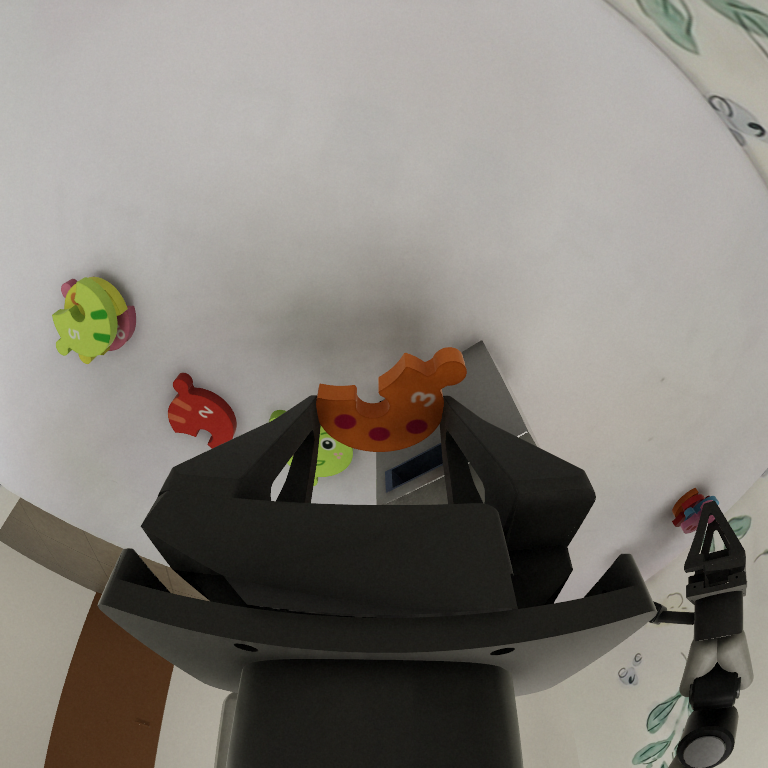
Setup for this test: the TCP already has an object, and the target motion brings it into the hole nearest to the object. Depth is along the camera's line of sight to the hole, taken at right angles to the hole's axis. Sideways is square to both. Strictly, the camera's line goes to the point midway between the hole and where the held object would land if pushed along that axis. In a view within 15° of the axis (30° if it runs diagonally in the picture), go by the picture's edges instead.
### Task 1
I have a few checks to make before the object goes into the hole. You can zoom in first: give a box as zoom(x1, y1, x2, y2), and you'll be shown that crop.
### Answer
zoom(300, 300, 540, 540)
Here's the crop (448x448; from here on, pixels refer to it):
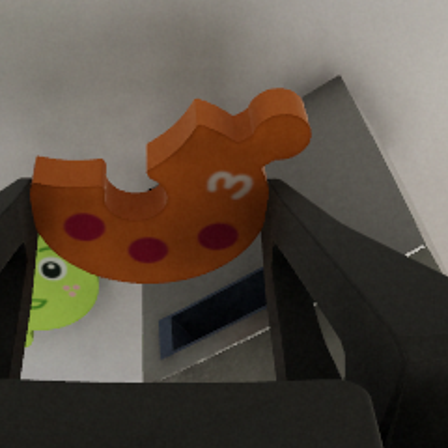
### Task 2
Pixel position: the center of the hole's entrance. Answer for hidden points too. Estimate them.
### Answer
[248, 294]
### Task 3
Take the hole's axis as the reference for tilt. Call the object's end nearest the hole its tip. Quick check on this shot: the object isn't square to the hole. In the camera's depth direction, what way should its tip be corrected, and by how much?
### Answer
Toward the camera, 6°
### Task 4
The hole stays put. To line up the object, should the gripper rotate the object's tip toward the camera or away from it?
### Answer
Rotate the tip 6° toward the camera.
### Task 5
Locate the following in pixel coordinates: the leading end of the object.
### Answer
[212, 257]
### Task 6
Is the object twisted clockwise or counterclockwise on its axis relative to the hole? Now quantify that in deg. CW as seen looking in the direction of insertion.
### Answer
5° clockwise
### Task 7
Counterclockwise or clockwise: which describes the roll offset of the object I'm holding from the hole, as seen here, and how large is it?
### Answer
Clockwise, 5°.
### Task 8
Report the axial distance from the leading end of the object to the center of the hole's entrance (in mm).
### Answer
16
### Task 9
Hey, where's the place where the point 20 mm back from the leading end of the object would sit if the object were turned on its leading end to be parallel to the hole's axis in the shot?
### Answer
[161, 201]
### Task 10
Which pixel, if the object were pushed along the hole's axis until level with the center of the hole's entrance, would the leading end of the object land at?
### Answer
[248, 296]
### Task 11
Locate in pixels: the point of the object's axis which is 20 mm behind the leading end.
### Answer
[161, 209]
